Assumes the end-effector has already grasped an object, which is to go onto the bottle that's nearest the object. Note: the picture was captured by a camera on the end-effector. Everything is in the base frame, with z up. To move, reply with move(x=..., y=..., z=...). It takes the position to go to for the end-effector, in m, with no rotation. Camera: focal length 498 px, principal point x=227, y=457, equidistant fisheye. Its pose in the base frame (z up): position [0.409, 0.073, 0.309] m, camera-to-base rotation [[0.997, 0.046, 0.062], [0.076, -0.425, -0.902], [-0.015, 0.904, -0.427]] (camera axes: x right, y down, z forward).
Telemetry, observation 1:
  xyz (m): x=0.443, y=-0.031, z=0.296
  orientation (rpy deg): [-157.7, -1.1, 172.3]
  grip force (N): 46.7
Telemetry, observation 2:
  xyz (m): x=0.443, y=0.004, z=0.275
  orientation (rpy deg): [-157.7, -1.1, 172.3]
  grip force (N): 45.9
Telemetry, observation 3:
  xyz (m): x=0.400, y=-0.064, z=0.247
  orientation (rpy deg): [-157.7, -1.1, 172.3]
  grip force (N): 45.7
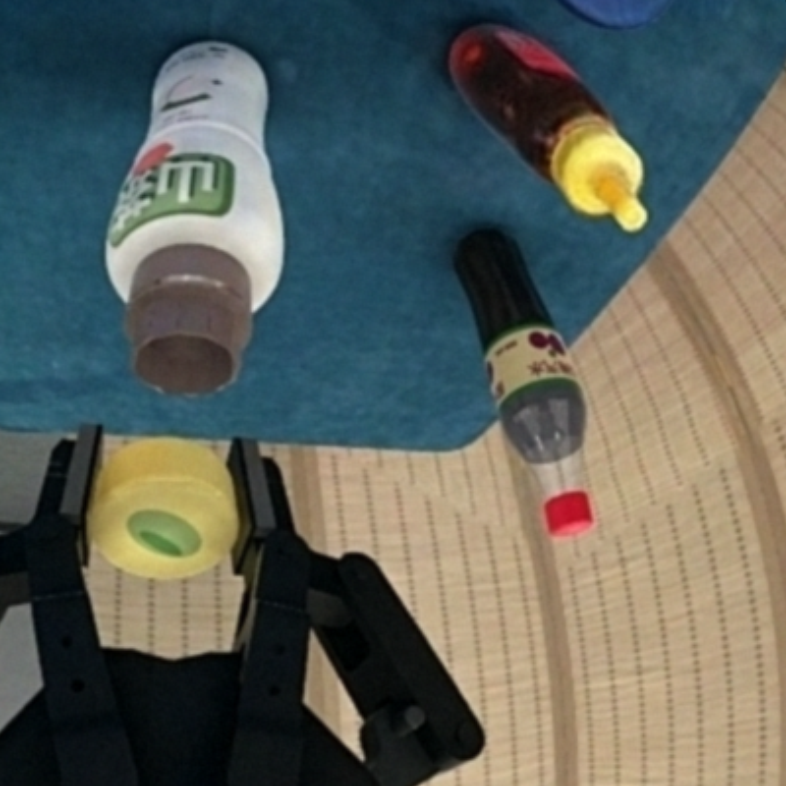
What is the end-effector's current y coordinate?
-0.064
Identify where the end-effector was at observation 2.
x=0.443, y=0.004, z=0.275
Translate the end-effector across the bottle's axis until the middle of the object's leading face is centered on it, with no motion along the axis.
move(x=0.404, y=-0.053, z=0.247)
